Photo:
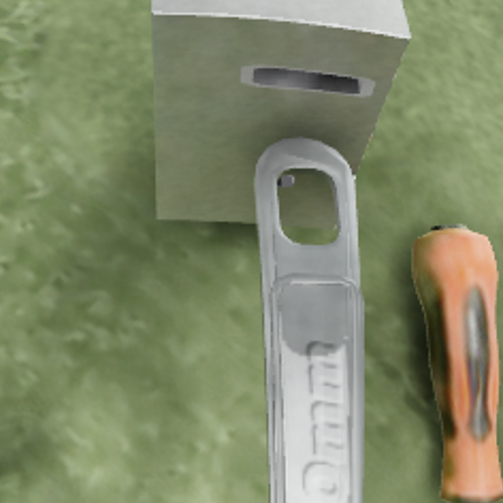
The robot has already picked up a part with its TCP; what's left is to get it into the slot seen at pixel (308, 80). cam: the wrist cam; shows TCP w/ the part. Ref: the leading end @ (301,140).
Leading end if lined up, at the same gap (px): (309,93)
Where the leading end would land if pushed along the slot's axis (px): (299,127)

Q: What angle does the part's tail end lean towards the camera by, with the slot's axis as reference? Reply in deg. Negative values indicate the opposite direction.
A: -11

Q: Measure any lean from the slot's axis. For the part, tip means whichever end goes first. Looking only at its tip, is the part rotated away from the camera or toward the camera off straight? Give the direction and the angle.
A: Toward the camera, 11°
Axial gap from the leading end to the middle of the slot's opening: 4.7 mm

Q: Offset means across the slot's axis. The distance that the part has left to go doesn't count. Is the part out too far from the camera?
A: Yes

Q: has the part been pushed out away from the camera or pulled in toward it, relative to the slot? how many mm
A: pushed out away from the camera, 17.5 mm
